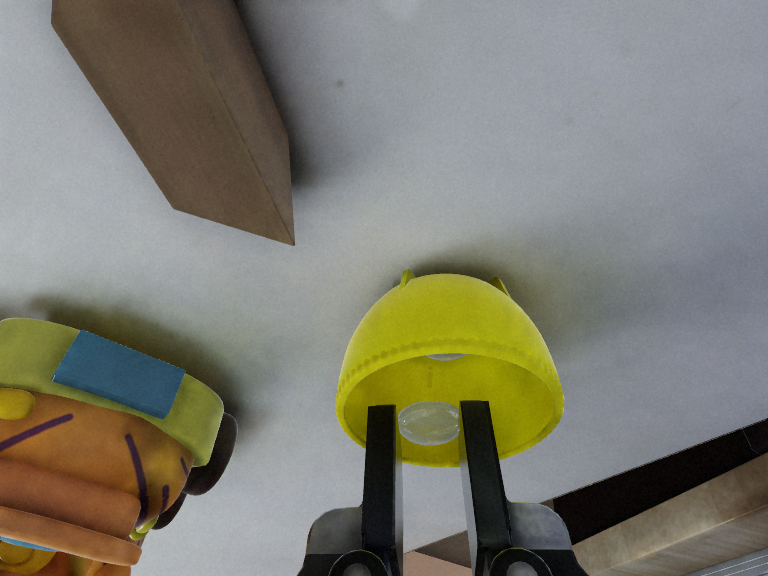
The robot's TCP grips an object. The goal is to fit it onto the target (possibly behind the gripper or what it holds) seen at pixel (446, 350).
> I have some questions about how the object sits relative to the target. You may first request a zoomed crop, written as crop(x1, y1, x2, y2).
crop(320, 300, 490, 470)
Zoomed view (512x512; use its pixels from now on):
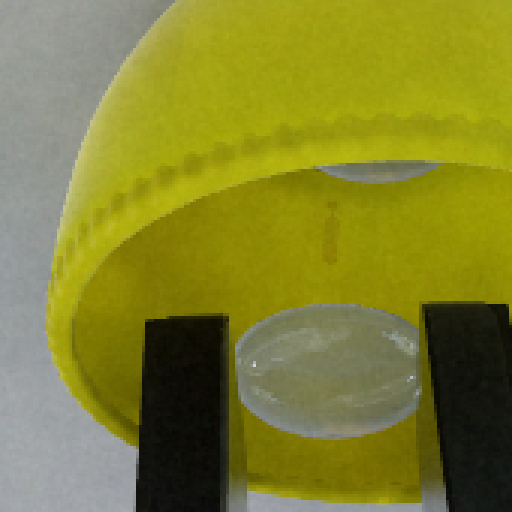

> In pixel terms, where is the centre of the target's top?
[380, 150]

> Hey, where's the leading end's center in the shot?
[332, 342]

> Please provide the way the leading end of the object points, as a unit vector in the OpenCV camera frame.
[0.02, -0.78, 0.63]

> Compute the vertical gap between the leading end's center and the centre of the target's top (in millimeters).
18.9

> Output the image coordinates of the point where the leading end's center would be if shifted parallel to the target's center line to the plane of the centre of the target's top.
[325, 177]

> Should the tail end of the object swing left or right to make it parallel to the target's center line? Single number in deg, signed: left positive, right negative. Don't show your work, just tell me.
0

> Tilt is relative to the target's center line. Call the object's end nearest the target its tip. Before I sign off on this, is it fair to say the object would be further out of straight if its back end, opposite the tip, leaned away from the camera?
Yes

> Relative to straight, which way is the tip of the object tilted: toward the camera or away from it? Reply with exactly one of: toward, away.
toward

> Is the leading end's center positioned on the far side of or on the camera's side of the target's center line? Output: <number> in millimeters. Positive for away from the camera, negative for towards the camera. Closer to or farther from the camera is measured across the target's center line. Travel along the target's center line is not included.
+4.0

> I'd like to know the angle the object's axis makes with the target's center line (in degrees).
6
